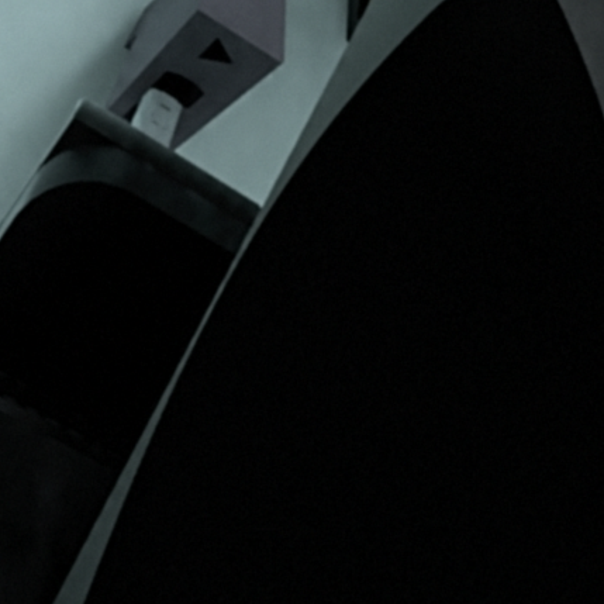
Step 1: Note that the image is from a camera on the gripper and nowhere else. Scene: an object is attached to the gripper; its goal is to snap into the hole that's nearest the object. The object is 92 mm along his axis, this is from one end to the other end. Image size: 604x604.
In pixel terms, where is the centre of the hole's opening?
[178, 89]

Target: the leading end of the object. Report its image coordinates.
[163, 101]

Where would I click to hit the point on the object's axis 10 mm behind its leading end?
[151, 130]

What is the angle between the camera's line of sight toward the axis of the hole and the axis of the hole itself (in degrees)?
50

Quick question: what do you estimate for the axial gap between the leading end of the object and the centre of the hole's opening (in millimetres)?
4

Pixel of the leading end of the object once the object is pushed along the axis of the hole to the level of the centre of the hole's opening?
[166, 92]

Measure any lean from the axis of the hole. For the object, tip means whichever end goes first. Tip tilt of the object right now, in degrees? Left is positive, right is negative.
-3°

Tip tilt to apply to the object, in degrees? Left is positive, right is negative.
+3°

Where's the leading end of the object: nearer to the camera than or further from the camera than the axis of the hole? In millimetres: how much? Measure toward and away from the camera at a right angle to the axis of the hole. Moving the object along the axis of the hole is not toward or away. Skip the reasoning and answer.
3 mm further
